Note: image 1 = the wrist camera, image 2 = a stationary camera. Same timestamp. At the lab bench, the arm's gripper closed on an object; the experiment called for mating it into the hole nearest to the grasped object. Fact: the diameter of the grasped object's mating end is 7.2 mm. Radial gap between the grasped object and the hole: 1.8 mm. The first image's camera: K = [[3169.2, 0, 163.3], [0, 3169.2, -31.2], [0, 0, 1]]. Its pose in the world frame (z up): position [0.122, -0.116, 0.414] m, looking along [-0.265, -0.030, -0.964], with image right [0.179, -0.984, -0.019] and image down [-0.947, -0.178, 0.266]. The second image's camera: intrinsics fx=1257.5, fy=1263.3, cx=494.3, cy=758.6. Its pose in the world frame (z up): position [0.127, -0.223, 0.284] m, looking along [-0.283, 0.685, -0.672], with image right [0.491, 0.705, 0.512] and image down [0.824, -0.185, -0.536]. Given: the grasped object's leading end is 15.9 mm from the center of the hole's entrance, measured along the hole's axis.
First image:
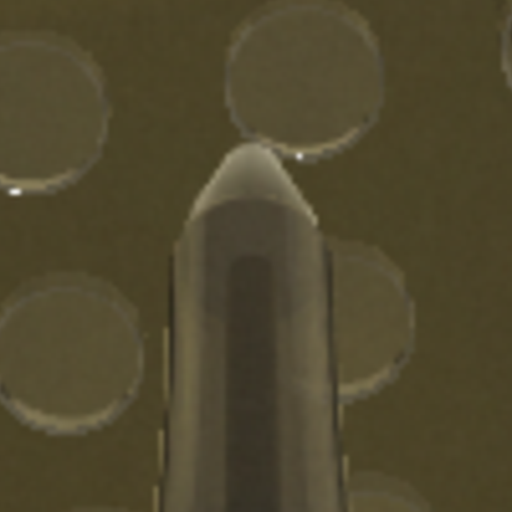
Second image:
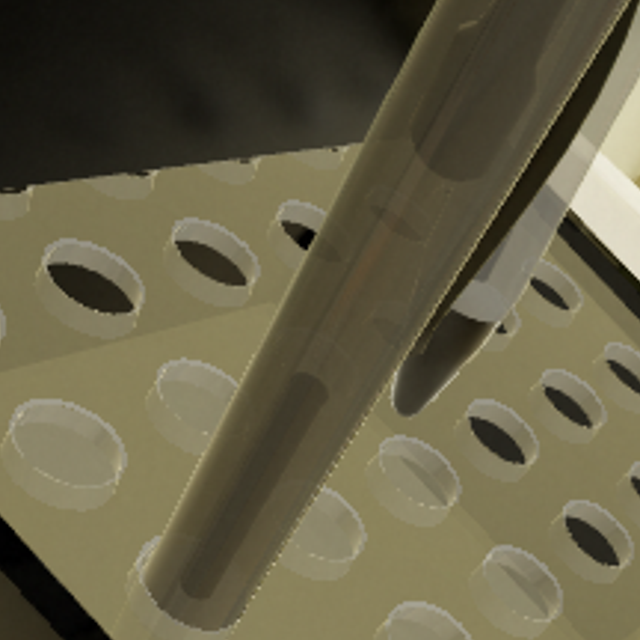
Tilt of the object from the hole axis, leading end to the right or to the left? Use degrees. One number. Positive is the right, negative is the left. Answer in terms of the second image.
+5
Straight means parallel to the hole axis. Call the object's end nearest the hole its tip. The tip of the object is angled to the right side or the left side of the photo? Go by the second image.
It is angled to the right side.
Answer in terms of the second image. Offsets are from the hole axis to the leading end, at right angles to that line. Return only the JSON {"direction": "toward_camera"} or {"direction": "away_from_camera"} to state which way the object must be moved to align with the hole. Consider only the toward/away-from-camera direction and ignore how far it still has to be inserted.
{"direction": "toward_camera"}
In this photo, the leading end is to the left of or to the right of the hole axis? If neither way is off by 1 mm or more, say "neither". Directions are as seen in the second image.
Right
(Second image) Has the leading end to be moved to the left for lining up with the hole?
Yes
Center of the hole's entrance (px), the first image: (304, 83)
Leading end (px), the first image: (251, 163)
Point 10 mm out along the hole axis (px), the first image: (307, 126)
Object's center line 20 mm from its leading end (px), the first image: (251, 297)
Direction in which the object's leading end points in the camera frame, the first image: [0.02, -0.36, 0.93]
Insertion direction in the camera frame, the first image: [0.02, -0.27, 0.96]
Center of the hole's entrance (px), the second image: (319, 520)
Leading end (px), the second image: (402, 410)
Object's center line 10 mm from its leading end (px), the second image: (442, 332)
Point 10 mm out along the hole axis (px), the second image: (357, 459)
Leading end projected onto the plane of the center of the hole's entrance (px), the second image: (339, 509)
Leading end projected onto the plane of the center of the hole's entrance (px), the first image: (249, 92)
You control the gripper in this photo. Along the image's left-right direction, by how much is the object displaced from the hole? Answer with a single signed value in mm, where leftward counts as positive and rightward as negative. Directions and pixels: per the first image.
+4 mm
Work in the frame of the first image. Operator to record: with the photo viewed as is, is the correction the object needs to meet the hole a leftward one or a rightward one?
Rightward
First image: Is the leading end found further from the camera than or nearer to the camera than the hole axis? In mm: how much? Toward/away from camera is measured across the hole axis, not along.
0 mm
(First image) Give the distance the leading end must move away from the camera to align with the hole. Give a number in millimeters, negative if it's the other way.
0
